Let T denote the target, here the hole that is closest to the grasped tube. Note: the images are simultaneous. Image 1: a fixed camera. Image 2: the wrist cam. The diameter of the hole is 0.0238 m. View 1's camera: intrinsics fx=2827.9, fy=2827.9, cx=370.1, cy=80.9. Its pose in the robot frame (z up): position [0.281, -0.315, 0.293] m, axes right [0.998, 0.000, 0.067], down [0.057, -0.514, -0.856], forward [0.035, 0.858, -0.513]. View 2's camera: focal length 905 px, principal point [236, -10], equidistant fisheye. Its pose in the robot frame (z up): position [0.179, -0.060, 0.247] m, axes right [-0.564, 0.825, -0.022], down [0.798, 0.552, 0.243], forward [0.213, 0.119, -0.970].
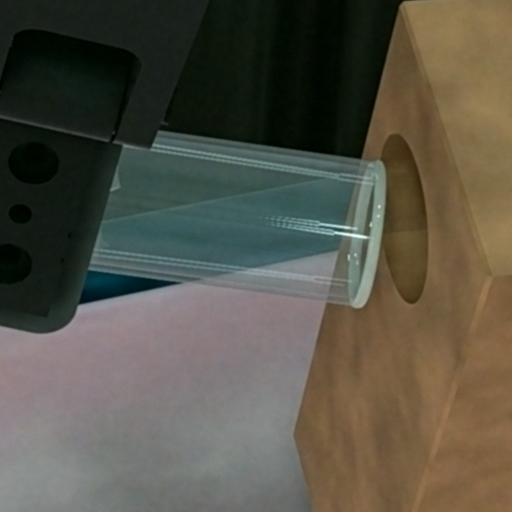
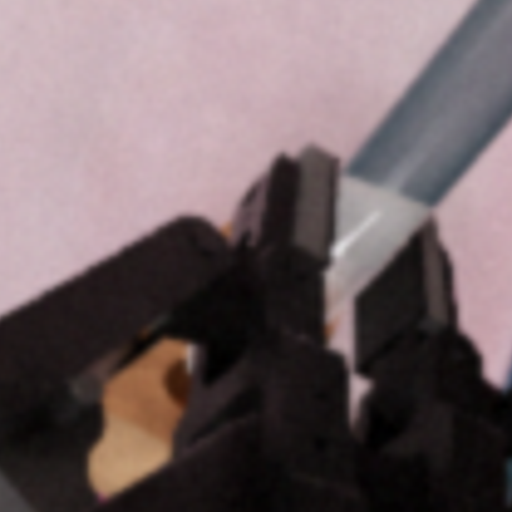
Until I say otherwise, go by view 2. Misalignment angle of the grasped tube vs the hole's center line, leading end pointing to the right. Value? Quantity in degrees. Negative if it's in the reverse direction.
-15.3
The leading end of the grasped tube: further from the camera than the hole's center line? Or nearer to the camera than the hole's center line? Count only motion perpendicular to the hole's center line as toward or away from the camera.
Further
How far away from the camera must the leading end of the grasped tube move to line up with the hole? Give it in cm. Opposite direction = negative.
-0.35
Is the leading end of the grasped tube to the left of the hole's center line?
No
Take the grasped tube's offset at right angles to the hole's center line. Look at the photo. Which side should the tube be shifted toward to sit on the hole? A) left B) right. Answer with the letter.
A
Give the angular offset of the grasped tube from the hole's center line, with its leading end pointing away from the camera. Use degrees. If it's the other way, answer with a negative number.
3.9
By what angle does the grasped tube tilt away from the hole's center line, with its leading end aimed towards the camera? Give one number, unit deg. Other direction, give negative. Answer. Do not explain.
-3.9
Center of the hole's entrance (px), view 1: [402, 218]
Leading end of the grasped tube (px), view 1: [372, 234]
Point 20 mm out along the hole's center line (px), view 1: [262, 233]
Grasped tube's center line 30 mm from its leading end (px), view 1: [158, 204]
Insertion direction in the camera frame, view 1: [0.96, -0.09, 0.27]
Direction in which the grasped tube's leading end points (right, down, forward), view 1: [0.98, 0.14, 0.12]
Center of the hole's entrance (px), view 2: [211, 390]
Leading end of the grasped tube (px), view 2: [223, 372]
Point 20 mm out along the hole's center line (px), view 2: [238, 327]
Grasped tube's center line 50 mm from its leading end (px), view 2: [346, 236]
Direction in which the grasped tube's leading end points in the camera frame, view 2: [-0.53, 0.78, 0.33]
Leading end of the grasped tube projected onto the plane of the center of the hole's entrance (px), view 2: [218, 383]
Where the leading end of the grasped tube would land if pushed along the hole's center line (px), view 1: [397, 231]
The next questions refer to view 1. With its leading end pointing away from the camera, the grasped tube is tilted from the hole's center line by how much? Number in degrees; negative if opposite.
-7.8
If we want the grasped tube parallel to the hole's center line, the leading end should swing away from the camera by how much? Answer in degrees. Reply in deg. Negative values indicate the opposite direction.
7.8
